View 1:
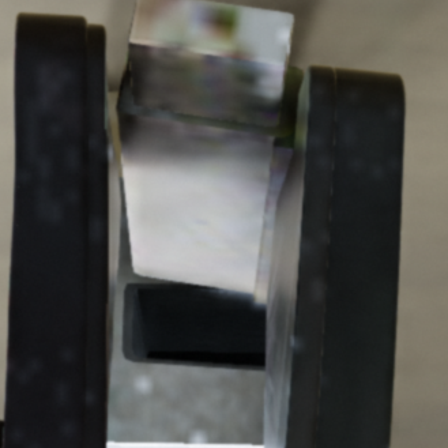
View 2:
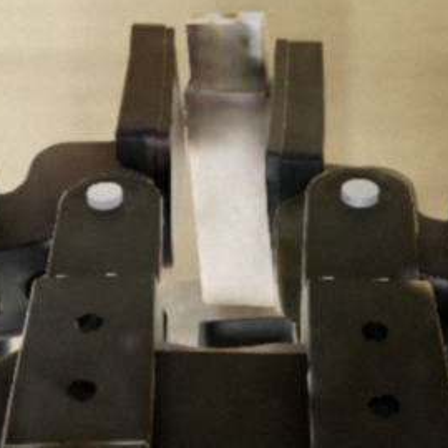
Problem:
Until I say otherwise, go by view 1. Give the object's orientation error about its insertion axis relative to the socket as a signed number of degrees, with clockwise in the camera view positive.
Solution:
8°
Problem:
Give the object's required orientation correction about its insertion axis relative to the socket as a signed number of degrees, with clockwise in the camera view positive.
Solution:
-8°
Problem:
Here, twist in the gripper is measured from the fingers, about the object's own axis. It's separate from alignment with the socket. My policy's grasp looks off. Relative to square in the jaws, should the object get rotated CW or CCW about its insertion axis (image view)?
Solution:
CCW
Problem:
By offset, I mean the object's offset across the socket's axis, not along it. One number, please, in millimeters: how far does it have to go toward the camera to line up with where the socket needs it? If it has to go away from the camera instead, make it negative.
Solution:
+6.2 mm
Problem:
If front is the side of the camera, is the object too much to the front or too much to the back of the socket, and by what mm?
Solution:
Too much to the back, 6.2 mm.
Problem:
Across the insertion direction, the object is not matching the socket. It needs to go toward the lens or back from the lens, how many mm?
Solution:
Toward the lens, 6.2 mm.
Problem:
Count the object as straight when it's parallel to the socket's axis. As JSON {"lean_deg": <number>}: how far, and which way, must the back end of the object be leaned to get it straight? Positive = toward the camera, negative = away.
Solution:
{"lean_deg": 2}
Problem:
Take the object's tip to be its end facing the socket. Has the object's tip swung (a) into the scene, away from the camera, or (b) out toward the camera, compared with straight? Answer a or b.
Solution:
b
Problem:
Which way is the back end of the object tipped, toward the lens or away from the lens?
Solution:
Away from the lens
